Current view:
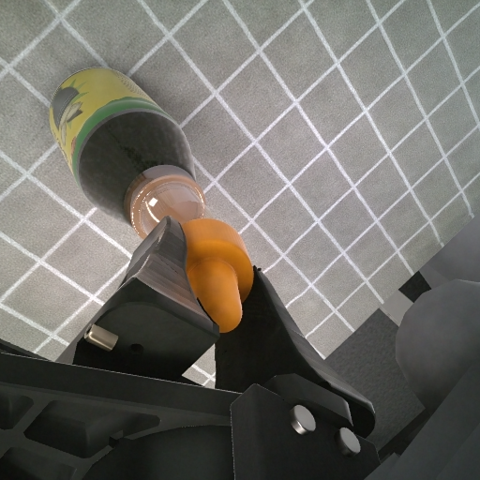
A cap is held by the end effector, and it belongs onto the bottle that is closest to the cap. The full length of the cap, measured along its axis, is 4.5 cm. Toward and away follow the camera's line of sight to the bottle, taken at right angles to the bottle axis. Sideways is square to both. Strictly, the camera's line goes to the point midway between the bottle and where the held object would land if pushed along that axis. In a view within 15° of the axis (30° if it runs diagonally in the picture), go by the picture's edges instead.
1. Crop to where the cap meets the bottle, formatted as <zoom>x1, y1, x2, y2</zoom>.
<zoom>100, 140, 330, 370</zoom>
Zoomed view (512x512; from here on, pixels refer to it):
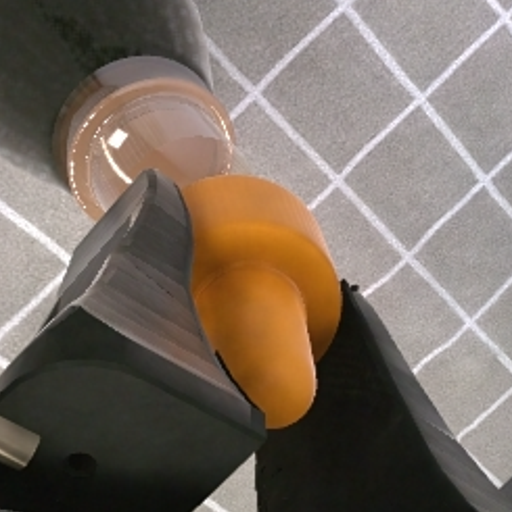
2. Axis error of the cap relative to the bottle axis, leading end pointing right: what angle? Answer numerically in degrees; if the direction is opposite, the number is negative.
7
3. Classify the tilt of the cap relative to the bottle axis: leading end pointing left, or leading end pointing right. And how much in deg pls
right, 7°
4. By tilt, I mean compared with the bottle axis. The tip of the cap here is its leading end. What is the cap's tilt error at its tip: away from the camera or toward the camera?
The tip is off by 13° away from the camera.
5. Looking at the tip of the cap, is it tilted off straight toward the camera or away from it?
Away
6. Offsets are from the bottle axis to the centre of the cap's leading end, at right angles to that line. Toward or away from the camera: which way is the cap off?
Away from the camera
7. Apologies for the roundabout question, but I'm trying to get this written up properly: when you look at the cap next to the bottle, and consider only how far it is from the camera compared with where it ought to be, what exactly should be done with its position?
Move it closer to the camera
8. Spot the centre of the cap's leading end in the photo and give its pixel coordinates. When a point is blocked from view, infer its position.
(228, 263)
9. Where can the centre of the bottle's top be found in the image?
(159, 166)
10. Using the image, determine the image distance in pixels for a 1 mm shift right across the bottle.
5.6
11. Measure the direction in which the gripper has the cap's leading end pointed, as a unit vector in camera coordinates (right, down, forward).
[-0.21, -0.38, 0.90]
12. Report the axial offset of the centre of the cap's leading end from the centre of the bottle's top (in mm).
31.4 mm
